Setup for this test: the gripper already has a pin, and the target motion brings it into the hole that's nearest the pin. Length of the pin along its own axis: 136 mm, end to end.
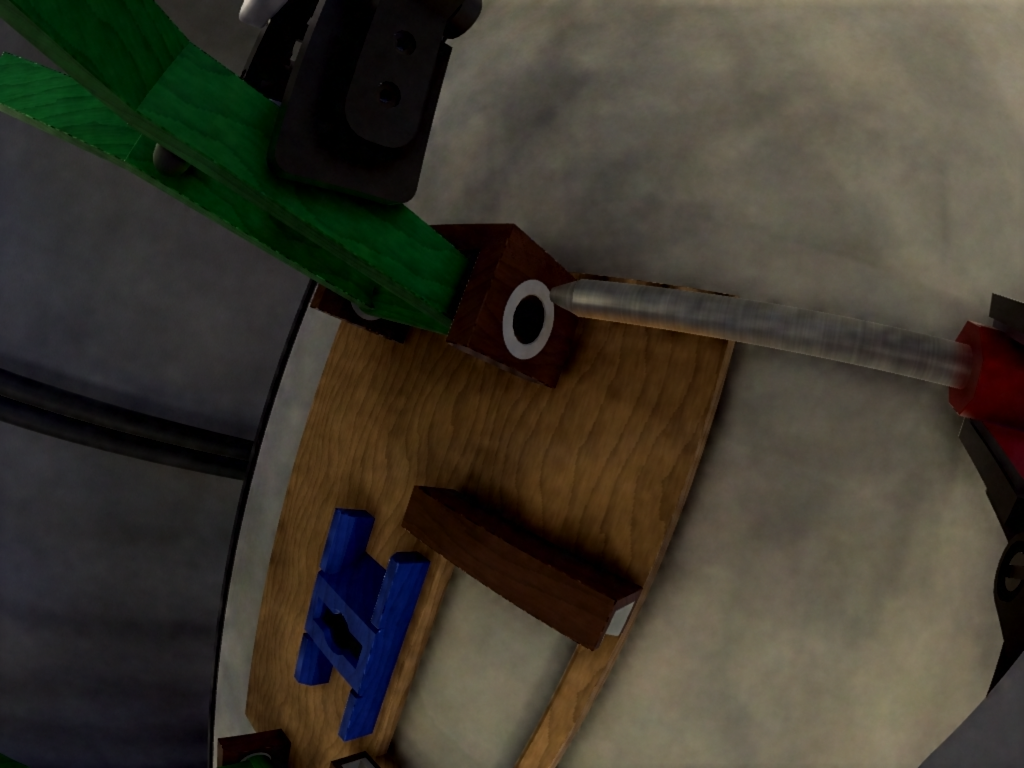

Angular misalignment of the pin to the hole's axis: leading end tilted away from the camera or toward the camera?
toward
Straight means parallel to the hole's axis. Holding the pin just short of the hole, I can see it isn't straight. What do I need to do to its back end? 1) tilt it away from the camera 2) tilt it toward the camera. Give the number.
2
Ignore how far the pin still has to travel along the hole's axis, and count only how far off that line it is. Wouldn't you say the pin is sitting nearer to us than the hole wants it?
Yes
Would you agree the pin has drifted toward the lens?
Yes
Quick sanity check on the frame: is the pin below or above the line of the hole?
Above
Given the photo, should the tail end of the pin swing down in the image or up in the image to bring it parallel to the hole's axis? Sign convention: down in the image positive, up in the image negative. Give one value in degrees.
2
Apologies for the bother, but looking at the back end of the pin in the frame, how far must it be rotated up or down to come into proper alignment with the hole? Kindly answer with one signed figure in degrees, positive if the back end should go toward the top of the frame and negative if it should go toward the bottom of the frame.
-2°
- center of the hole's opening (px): x=529, y=319
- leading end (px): x=552, y=294
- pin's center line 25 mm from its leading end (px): x=650, y=306
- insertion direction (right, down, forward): [-0.75, -0.23, 0.61]
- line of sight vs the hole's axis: 52°
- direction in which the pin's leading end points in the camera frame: [-0.83, -0.19, 0.53]
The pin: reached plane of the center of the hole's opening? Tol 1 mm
no
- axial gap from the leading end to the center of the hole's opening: 7.8 mm
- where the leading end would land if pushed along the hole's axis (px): x=527, y=291
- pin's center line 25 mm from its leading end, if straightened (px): x=645, y=309
